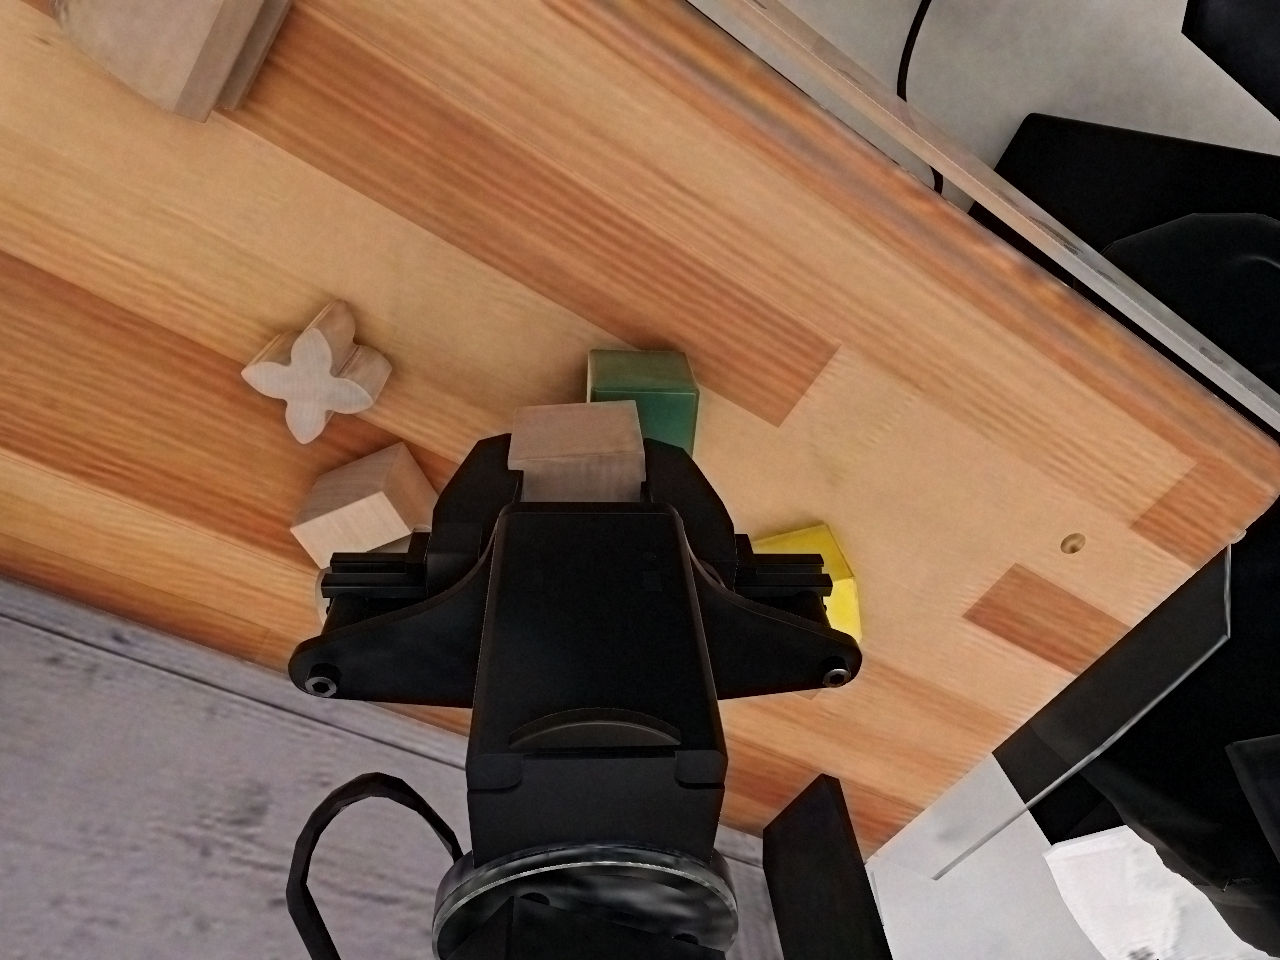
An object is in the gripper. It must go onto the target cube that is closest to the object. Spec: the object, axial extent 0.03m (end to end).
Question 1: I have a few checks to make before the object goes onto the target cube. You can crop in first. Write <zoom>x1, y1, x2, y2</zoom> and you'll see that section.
<zoom>360, 270, 790, 700</zoom>
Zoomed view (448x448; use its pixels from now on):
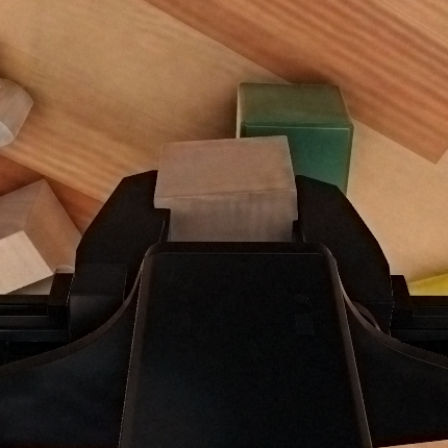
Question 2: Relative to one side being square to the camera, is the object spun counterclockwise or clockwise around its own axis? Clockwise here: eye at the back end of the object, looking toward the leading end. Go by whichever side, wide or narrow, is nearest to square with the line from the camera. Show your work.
Across its leading end, its midline runs from (168, 195) to (288, 187)
Square to the camera, that would run from (168, 192) to (288, 190)
So it's rolled about 3° counterclockwise
Answer: counterclockwise
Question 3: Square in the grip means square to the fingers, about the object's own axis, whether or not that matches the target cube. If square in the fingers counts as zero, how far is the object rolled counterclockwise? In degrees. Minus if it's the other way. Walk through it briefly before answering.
Across its leading end, its midline runs from (168, 195) to (288, 187)
Square in the fingers, that would run from (168, 190) to (288, 192)
So it's rolled about 5° counterclockwise
Answer: 5
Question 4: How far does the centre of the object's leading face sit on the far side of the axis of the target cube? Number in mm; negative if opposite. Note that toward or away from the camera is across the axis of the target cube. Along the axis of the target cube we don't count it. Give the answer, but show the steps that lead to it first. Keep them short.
Leading end at (228, 191), target cube at (294, 175)
Gap along the axis ≈ 7.4 mm
Pushed straight on, it lands at (228, 177)
Its miss has a component of 4.3 px toward the camera
Scale that way ≈ 3.47 px/mm
Offset = 4.3 / 3.47 = 1.2 mm
Answer: -1.2
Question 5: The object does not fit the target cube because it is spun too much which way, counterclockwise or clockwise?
counterclockwise
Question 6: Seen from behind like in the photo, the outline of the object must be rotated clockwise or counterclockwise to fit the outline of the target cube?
clockwise
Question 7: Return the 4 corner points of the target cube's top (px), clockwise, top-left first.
(240, 121), (355, 124), (344, 225), (236, 223)
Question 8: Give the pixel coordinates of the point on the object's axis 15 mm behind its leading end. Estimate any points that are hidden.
(229, 220)
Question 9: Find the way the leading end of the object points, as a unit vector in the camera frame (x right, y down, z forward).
[-0.08, -0.48, 0.87]
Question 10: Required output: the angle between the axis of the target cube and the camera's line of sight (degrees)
28
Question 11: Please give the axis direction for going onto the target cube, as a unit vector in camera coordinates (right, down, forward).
[-0.08, -0.50, 0.86]
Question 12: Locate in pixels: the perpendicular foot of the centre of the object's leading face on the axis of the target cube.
(296, 189)
